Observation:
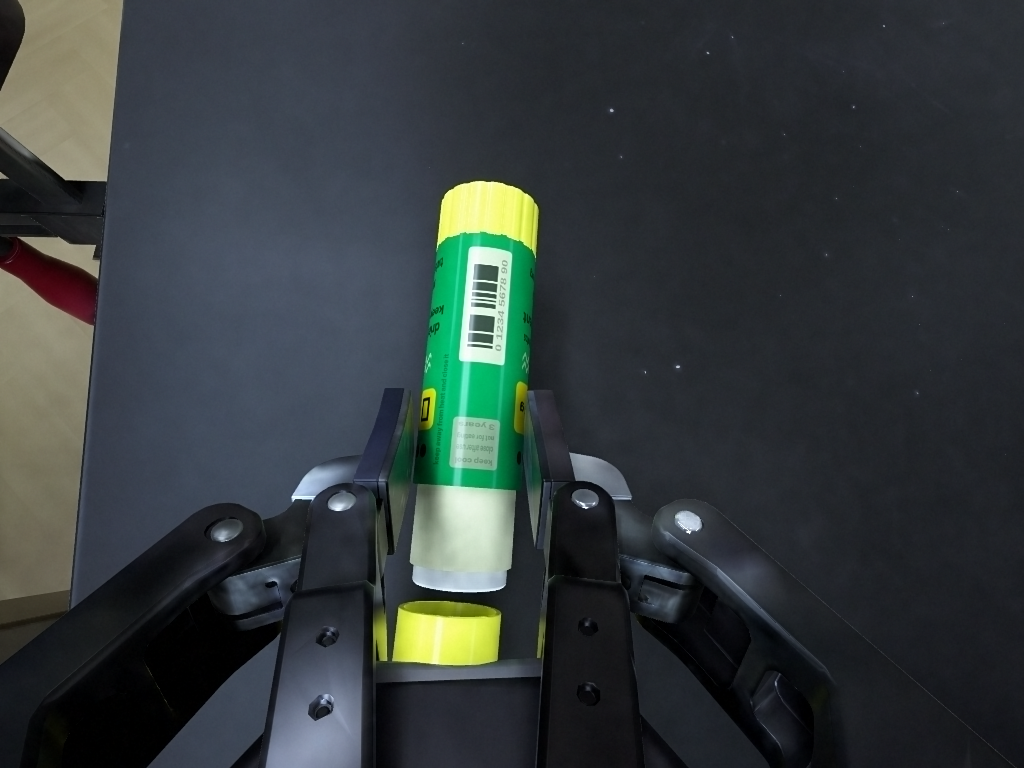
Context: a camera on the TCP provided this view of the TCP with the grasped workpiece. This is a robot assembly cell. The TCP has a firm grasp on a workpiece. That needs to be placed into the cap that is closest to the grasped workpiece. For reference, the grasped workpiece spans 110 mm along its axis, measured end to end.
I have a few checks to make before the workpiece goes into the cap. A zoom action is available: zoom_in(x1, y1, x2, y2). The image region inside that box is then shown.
zoom_in(240, 178, 830, 768)
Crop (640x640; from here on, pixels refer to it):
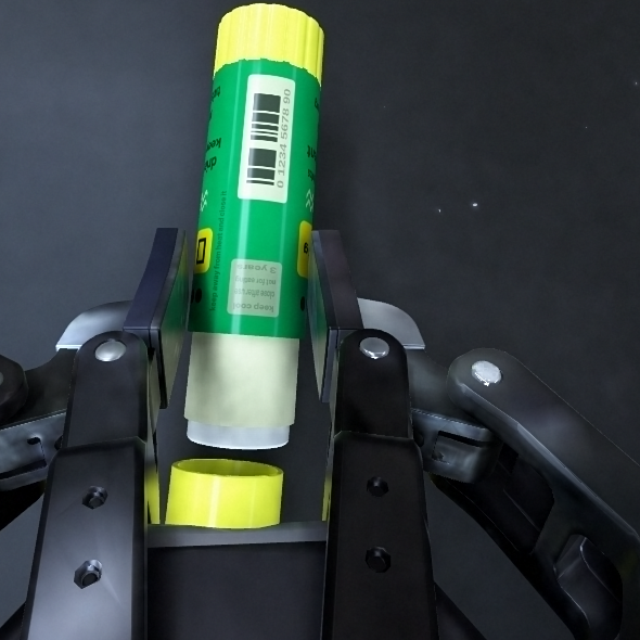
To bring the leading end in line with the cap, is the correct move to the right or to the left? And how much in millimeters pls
left, 2 mm
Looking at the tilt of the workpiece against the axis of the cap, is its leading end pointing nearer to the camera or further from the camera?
further
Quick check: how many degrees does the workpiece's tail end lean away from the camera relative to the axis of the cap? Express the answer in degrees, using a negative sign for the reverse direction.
-4
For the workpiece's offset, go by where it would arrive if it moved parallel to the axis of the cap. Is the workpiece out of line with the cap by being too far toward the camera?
Yes
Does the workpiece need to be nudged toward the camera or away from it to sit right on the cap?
Away from it
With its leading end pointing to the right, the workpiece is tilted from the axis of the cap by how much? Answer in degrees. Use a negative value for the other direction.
1
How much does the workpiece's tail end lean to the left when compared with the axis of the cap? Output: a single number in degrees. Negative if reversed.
1
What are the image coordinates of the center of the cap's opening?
[228, 467]
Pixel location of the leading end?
[237, 439]
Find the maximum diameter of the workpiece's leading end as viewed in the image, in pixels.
102 px
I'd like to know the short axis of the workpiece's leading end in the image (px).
19 px
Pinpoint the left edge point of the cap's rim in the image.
[177, 463]
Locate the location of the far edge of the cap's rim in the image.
[229, 460]
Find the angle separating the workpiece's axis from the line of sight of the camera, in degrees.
80°
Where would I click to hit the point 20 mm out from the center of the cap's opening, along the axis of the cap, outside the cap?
[235, 391]
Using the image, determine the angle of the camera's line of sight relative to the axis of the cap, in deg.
82°
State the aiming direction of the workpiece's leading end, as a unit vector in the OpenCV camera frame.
[-0.07, 0.98, -0.21]
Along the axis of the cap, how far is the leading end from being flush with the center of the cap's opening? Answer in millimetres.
9 mm
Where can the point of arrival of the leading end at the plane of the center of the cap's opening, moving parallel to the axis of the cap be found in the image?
[233, 481]
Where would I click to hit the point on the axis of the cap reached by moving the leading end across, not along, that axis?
[231, 431]
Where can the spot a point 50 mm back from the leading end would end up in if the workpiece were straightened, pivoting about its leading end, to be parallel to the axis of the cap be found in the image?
[256, 242]
